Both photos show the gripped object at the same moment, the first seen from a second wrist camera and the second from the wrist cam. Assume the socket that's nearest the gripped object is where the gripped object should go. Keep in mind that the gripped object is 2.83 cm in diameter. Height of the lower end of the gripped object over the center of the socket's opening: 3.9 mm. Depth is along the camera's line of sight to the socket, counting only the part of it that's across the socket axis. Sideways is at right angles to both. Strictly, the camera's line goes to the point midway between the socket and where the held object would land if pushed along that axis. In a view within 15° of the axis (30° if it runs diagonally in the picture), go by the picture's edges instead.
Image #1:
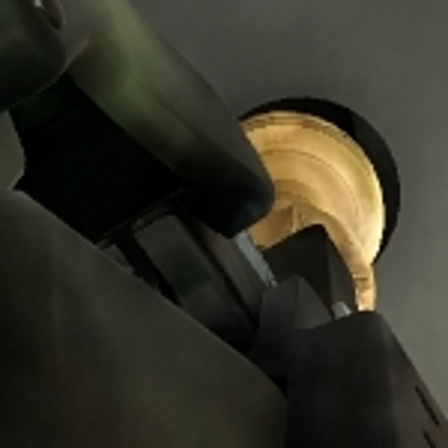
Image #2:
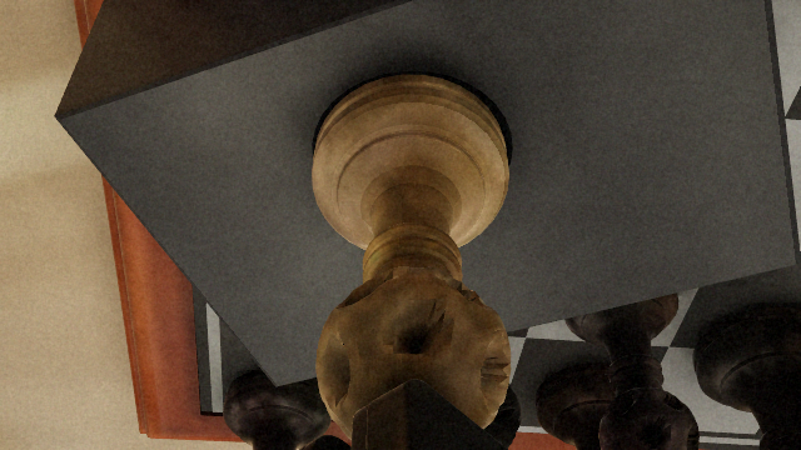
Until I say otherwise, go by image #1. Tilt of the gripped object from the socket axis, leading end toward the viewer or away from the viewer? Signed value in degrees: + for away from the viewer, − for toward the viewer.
5.8
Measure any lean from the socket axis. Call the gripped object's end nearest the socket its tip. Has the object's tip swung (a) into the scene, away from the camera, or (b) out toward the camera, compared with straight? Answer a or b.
a
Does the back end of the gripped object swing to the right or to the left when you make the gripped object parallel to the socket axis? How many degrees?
6.0° right
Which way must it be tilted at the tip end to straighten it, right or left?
left
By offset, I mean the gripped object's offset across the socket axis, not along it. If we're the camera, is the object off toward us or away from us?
toward us
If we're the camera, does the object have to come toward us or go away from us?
away from us
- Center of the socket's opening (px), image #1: [298, 200]
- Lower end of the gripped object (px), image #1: [283, 207]
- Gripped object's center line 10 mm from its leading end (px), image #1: [283, 223]
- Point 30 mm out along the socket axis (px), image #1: [333, 258]
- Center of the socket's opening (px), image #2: [412, 153]
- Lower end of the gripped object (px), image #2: [409, 157]
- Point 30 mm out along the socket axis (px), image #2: [414, 302]
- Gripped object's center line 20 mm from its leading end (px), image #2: [413, 238]
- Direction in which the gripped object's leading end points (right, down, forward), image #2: [-0.01, -0.59, 0.80]
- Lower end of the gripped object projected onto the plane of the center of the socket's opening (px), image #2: [409, 140]
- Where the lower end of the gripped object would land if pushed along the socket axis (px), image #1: [279, 200]
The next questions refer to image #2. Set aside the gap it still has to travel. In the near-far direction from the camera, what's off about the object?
It's too near the camera.
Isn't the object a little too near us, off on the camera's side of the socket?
Yes
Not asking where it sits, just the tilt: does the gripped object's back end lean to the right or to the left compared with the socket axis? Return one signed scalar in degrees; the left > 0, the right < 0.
-0.8
